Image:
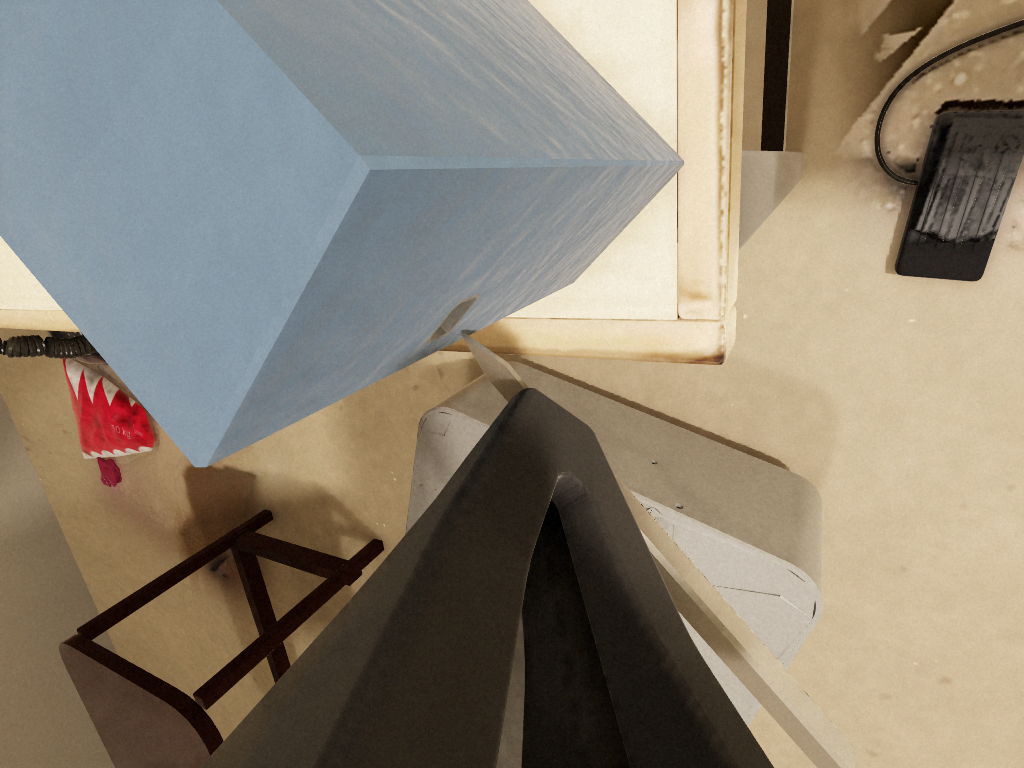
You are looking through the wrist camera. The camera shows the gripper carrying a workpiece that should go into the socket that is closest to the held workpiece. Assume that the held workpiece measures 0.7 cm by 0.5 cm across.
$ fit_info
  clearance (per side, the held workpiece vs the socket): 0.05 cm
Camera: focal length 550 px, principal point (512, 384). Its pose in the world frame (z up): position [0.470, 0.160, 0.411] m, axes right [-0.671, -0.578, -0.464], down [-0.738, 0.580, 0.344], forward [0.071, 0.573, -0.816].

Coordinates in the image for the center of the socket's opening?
(453, 318)

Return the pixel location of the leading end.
(463, 334)

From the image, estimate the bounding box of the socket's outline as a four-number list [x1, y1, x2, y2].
[427, 295, 479, 342]

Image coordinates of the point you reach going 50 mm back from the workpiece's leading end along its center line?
(663, 561)

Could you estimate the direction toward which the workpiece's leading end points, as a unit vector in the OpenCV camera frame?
[-0.66, -0.75, -0.10]

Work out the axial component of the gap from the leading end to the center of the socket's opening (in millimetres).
1.0 mm

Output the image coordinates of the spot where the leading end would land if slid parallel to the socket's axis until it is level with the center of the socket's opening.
(458, 329)

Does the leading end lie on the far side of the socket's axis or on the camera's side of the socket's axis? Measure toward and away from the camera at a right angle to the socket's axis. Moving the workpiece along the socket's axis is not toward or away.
Far side

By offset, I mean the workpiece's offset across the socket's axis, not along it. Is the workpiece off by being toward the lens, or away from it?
Away from the lens, 7.9 mm.

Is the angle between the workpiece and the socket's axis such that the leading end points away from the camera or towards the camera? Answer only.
Towards

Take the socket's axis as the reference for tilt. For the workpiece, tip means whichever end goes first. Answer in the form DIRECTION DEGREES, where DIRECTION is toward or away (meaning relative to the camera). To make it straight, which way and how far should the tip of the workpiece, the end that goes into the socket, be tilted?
away 10

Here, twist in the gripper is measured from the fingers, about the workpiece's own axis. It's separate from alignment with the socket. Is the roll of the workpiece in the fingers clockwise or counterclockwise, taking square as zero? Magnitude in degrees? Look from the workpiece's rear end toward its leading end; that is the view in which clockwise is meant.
Counterclockwise, 19 deg

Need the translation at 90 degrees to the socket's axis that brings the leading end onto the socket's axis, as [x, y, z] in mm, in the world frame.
[0.0, -4.9, 6.2]

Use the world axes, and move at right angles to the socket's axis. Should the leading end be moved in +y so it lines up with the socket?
No

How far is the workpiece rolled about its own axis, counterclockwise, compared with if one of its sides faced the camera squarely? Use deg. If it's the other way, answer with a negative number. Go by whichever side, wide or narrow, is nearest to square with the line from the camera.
-36

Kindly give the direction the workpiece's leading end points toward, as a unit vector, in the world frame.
[0.99, -0.11, 0.13]

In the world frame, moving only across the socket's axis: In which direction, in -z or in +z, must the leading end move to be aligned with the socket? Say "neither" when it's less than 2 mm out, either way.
+z

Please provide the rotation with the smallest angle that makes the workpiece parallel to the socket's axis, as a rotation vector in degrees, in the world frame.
[0, 7, 6]

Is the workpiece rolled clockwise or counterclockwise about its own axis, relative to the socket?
Counterclockwise

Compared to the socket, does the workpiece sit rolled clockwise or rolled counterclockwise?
Counterclockwise
